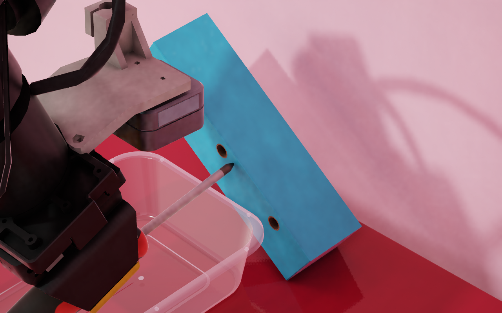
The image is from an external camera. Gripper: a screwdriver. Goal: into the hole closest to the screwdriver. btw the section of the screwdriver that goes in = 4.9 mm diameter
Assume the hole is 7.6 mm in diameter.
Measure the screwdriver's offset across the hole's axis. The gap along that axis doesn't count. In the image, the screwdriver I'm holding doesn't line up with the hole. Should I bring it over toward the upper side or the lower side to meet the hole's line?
upper

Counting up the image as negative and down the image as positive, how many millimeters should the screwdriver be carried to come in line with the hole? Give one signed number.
-9.2 mm

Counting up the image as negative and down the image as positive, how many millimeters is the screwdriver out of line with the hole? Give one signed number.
+9.2 mm

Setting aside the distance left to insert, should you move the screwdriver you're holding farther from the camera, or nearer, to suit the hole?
Farther

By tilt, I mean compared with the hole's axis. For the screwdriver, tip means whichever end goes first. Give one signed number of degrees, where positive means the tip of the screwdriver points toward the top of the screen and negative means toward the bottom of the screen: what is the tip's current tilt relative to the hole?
5

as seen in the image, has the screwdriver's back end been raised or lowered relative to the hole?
it's been lowered.

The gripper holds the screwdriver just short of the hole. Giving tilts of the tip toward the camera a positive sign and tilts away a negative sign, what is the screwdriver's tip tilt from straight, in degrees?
+5°
